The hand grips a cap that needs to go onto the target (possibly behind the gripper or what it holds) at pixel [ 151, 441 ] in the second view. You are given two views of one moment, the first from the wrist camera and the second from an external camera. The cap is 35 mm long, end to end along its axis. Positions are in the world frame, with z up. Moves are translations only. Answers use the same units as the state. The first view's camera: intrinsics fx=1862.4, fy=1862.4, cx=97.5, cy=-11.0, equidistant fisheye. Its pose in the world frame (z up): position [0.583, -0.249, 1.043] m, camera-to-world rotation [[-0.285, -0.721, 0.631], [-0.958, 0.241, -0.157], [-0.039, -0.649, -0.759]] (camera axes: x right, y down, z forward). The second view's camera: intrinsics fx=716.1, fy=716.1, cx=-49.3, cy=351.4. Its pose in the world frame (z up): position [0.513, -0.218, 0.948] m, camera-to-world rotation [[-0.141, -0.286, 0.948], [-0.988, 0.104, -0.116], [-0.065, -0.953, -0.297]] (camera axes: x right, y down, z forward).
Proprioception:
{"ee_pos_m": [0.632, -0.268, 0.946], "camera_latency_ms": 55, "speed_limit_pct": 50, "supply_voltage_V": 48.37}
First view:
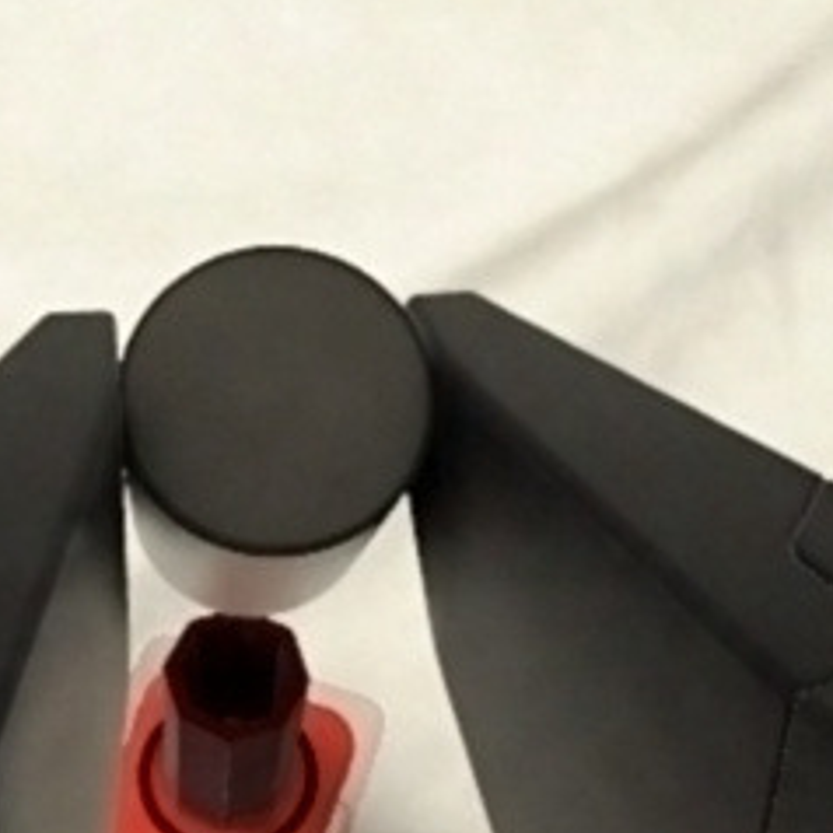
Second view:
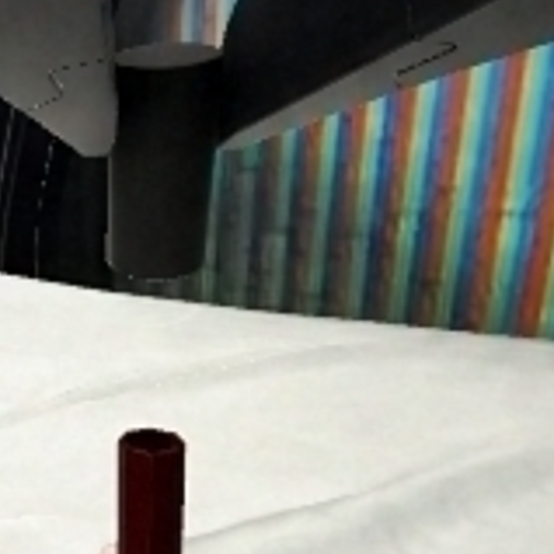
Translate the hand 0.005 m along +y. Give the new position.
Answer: [0.632, -0.263, 0.946]
